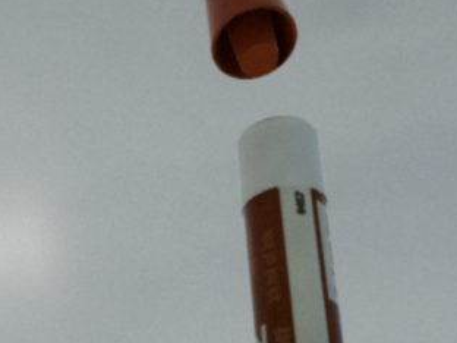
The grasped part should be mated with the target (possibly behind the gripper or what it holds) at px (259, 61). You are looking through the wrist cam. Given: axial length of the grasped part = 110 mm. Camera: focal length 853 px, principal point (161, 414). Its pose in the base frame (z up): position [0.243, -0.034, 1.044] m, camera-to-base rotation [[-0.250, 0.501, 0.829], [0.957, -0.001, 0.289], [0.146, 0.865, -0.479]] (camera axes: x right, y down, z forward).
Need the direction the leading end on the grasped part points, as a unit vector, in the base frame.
[-0.19, 0.05, -0.98]
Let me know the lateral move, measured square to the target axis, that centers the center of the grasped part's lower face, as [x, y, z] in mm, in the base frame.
[-7.2, -3.3, 0.0]
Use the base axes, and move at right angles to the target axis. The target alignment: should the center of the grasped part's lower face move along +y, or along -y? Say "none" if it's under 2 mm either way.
-y
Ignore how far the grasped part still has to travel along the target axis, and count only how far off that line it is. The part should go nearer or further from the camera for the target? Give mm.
Nearer, 7.8 mm.
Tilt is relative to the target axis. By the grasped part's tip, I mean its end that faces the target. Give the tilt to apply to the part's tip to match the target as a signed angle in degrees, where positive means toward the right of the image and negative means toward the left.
-9°
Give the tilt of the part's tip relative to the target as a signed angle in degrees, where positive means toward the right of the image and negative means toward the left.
+9°
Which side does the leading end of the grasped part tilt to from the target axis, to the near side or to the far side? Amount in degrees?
near side, 8°
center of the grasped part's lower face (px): (276, 140)
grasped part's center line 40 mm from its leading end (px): (295, 310)
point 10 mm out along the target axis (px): (269, 93)
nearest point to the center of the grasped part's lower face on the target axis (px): (275, 112)
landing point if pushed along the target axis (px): (261, 90)
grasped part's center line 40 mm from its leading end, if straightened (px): (321, 289)
